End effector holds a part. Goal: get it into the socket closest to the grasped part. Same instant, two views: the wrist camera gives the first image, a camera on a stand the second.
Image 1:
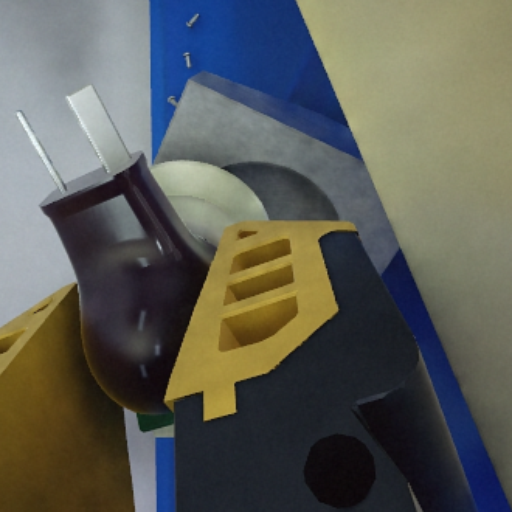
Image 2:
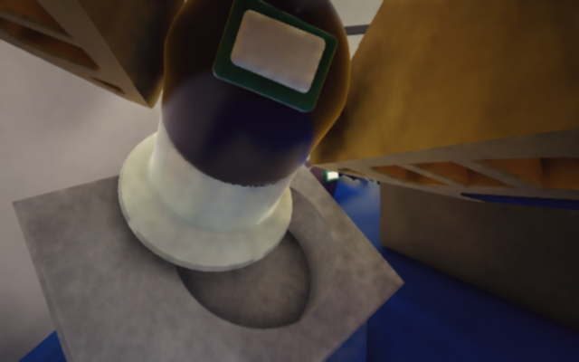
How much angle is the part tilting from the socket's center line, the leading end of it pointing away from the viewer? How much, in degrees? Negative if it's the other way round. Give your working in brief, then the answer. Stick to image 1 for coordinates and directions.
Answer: Leading end at (186, 240)
50 mm back along its center line: (157, 353)
If it were straight, that would be at (136, 342)
The difference has a component of 3.7 px away from the viewer
At about 4.12 px/mm, that's 3.7 / 4.12 = 0.9 mm
Its rear end leans asin(0.9 / 50) = 1° that way, so its leading end points toward the viewer
Final answer: -1

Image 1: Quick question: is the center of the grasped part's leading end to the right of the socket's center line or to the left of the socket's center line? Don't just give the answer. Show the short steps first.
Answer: Leading end at (186, 240), socket at (254, 244)
Gap along the axis ≈ 4.4 mm
Pushed straight in, it lands at (189, 234)
Its miss has a component of 65.0 px to the left
Scale that way ≈ 3.43 px/mm
Offset = 65.0 / 3.43 = 19.0 mm
Final answer: Left
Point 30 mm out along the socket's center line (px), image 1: (245, 296)
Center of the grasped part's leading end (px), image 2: (213, 190)
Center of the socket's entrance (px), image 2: (260, 238)
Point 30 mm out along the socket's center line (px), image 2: (297, 173)
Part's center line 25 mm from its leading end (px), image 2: (236, 134)
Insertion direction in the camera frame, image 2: [-0.34, 0.62, 0.70]
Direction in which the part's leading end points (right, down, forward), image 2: [-0.39, 0.55, 0.74]
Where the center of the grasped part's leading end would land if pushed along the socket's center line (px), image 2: (211, 199)

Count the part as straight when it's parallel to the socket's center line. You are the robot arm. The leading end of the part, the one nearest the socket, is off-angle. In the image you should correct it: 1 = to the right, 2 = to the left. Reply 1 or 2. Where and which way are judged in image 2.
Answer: 1

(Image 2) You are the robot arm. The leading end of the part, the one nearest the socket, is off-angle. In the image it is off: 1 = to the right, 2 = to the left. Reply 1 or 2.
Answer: 2
